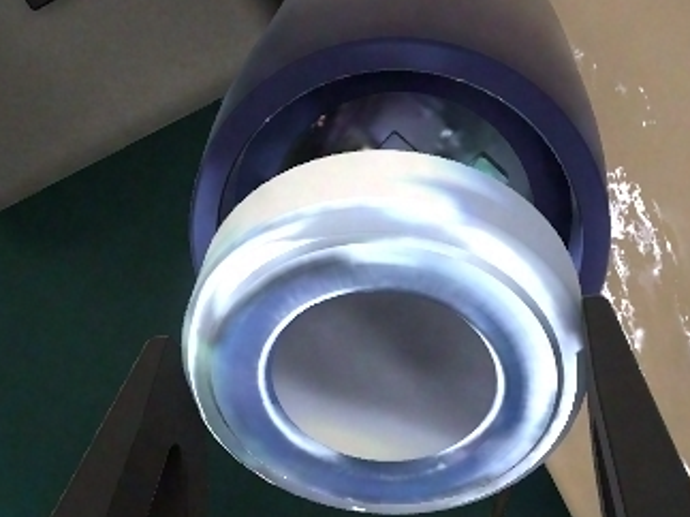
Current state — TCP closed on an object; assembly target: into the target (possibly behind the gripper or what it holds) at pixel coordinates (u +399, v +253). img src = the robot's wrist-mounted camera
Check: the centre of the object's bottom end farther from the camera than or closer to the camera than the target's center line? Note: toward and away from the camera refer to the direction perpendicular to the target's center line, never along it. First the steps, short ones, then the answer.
Leading end at (389, 322), target at (399, 253)
Gap along the axis ≈ 17.7 mm
Pushed straight in, it lands at (395, 273)
Its miss has a component of 20.8 px farther from the camera
Scale that way ≈ 5.31 px/mm
Offset = 20.8 / 5.31 = 3.9 mm
Answer: Farther
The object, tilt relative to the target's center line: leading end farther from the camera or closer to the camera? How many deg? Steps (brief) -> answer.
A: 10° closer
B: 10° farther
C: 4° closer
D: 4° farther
Leading end at (389, 322)
10 mm back along its center line: (385, 363)
If it were straight, that would be at (385, 353)
The difference has a component of 9.7 px farther from the camera
At about 5.8 px/mm, that's 9.7 / 5.8 = 1.7 mm
Its back end leans asin(1.7 / 10) = 10° that way, so its leading end points closer to the camera
Answer: A
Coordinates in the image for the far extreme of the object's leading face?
(374, 455)
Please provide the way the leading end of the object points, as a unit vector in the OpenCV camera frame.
[0.04, -0.64, 0.77]
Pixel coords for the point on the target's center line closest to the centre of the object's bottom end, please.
(393, 300)
